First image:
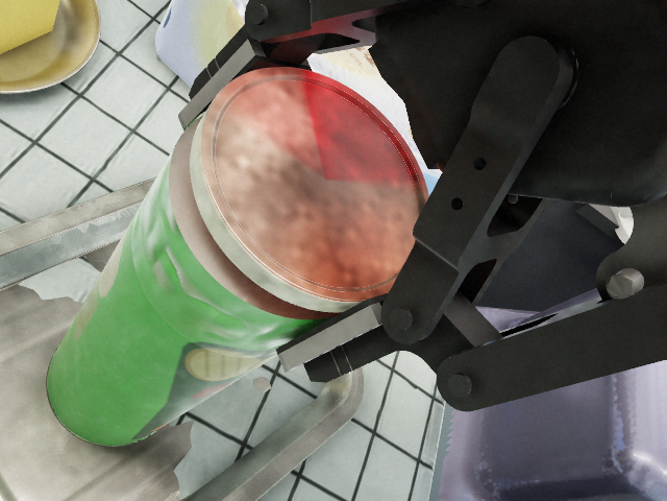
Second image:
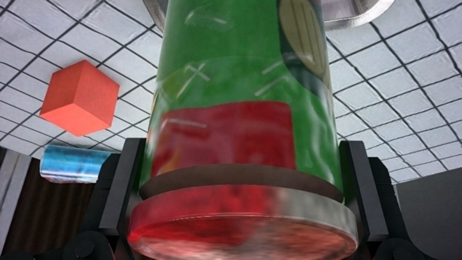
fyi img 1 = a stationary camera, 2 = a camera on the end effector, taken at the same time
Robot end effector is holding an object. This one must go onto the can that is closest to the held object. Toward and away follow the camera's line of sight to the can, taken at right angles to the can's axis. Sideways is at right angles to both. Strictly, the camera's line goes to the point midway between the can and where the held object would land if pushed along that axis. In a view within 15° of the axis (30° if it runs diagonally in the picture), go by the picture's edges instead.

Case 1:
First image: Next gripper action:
Move the object 2.3 mm to the left and 2.8 mm toward the viewer. Then push it straight on.
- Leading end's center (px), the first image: [314, 190]
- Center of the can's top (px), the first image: [287, 205]
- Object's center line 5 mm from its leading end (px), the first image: [323, 181]
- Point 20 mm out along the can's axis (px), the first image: [323, 168]
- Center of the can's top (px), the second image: [240, 202]
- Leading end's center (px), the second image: [242, 225]
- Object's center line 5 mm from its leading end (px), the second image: [241, 241]
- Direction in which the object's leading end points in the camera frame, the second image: [0.03, -0.87, 0.50]
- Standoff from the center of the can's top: 8.8 mm
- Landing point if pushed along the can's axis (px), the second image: [242, 198]
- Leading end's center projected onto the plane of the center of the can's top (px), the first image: [298, 205]
